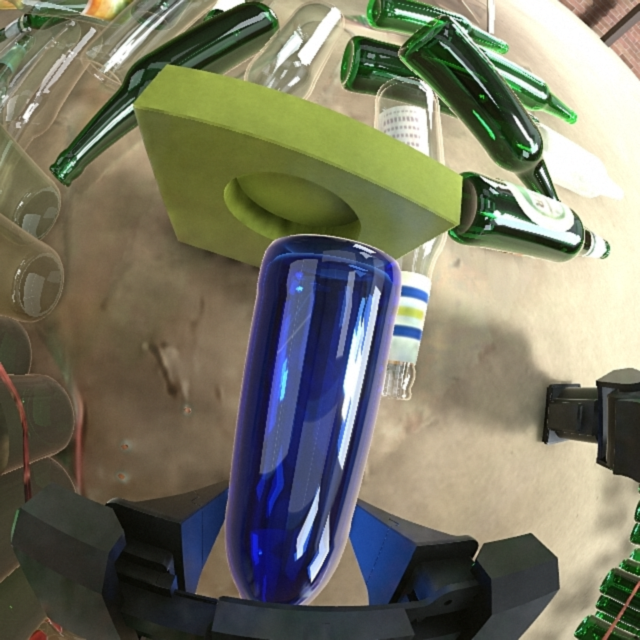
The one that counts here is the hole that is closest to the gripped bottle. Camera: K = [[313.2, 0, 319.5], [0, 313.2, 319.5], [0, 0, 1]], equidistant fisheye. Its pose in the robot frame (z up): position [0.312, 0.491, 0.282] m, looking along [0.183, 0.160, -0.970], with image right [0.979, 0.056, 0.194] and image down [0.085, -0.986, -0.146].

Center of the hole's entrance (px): (290, 217)
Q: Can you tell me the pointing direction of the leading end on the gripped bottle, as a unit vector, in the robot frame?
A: [0.09, 0.98, 0.16]
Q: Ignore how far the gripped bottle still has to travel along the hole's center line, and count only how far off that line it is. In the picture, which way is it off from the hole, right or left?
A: right
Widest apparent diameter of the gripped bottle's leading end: 124 px
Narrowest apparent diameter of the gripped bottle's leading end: 30 px
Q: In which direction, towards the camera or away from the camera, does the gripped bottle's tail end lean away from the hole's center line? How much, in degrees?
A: Away, 10 degrees
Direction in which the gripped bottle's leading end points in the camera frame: [0.18, -0.98, 0.02]
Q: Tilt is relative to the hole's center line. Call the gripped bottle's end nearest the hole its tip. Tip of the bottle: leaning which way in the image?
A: Left
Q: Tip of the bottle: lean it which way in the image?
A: Right
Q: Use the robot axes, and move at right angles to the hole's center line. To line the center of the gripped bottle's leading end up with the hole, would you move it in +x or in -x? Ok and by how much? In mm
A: -x, 23.7 mm
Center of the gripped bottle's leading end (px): (335, 252)
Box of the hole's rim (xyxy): [223, 171, 361, 250]
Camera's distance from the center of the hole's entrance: 14.5 cm
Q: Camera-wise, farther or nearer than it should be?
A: Farther
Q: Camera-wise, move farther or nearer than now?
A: Nearer
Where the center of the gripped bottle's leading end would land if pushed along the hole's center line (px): (340, 234)
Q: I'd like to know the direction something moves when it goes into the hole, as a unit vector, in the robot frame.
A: [0.21, 0.98, 0.00]
